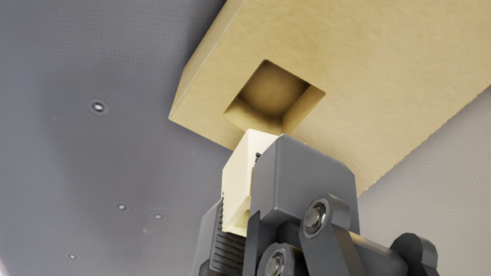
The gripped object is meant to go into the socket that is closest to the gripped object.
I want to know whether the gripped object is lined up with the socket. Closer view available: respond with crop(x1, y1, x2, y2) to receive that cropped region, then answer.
crop(140, 50, 360, 270)
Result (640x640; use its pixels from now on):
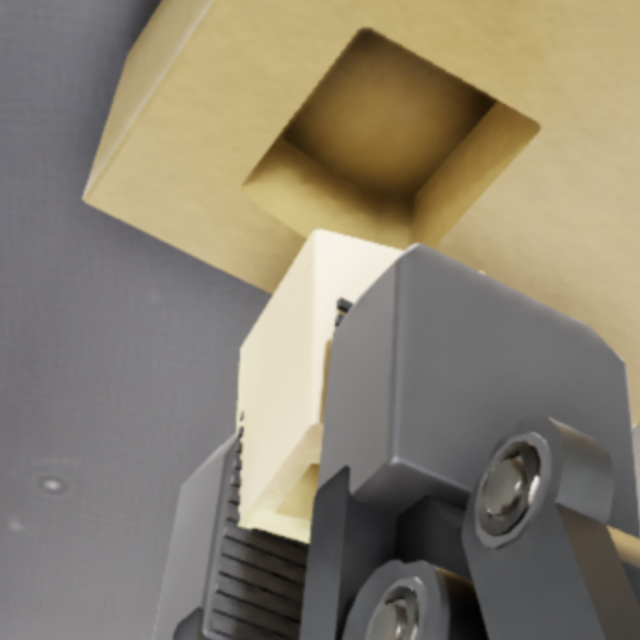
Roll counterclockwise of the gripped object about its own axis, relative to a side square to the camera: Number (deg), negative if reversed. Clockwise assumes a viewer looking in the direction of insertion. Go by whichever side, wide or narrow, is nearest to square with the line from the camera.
-23
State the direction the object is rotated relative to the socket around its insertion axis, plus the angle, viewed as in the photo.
counterclockwise, 9°
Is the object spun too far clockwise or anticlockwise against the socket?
anticlockwise
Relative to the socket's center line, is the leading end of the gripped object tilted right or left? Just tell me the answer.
Left
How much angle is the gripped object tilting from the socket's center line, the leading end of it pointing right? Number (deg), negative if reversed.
-5
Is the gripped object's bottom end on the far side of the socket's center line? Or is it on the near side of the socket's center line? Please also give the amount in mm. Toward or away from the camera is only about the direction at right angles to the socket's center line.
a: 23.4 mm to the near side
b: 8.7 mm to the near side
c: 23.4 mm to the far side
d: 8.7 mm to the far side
d
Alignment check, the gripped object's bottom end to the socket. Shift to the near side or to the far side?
Near side
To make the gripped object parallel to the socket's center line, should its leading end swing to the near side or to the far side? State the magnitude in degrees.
9 degrees to the far side
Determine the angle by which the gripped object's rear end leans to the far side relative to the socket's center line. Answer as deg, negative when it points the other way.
+9
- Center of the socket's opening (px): [381, 165]
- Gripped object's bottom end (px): [357, 315]
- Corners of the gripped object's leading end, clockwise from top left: [314, 227], [488, 272], [394, 392], [235, 355]
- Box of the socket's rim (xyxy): [244, 28, 533, 274]
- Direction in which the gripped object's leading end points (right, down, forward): [0.01, -0.77, 0.63]
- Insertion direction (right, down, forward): [0.09, -0.66, 0.74]
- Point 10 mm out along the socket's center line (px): [373, 255]
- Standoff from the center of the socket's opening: 7.1 mm
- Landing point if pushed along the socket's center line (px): [363, 252]
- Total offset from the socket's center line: 8.7 mm
